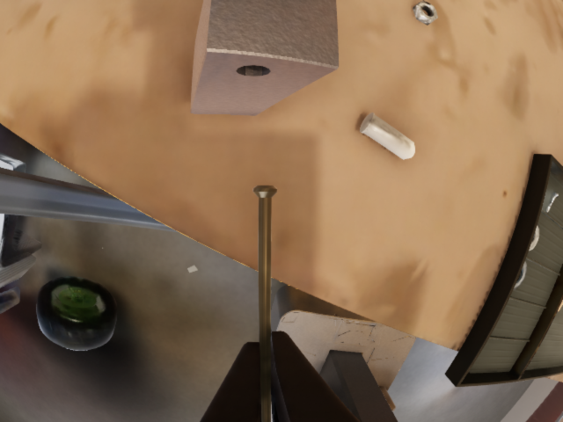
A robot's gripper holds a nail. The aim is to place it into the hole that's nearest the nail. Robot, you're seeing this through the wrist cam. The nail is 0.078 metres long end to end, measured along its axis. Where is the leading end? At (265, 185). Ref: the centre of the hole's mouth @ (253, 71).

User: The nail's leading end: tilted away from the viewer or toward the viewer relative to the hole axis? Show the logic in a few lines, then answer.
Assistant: If it were straight, the nail would be seen about 94° from end-on
It's seen about 88° from end-on
Its back end leans 94 - 88 = 6° toward the viewer, so its leading end points away from the viewer
Final answer: away

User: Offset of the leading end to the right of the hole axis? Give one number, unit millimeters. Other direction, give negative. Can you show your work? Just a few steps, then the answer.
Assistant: Leading end at (265, 185), hole at (253, 71)
Gap along the axis ≈ 24.1 mm
Pushed straight in, it lands at (267, 65)
Its miss has a component of 13.8 px to the right
Scale that way ≈ 4.92 px/mm
Offset = 13.8 / 4.92 = 2.8 mm
Final answer: 2.8

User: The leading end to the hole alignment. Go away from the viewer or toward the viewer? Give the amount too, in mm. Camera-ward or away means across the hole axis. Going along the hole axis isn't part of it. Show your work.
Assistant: Leading end at (265, 185), hole at (253, 71)
Gap along the axis ≈ 24.1 mm
Pushed straight in, it lands at (267, 65)
Its miss has a component of 5.8 px toward the viewer
Scale that way ≈ 1.6 px/mm
Offset = 5.8 / 1.6 = 3.6 mm
Final answer: 3.6 mm away
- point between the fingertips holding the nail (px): (265, 355)
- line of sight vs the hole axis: 71°
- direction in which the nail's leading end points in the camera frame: [0.01, -1.00, -0.05]
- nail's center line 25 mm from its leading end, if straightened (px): (265, 303)
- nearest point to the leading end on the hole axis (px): (251, 184)
